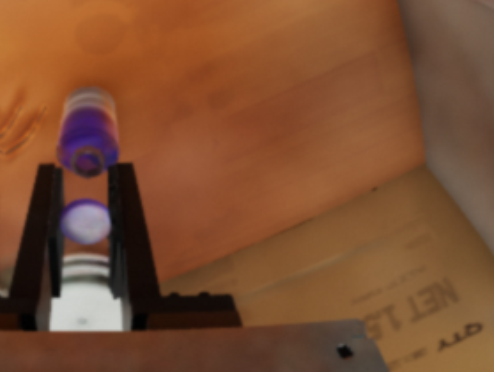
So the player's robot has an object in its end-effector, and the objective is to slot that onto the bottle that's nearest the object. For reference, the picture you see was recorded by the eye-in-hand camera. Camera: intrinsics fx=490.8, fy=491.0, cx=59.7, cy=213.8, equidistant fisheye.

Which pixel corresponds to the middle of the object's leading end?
(86, 215)
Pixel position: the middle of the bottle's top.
(87, 164)
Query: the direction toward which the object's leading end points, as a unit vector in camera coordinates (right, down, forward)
[0.05, -0.56, 0.83]
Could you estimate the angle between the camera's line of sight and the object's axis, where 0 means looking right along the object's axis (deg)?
34
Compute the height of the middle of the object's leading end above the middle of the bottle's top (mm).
26
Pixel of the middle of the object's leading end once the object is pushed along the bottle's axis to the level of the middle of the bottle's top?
(87, 174)
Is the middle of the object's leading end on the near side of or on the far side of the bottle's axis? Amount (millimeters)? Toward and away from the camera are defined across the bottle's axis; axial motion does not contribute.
5 mm to the far side
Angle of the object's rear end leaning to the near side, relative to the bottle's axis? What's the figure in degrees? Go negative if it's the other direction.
6
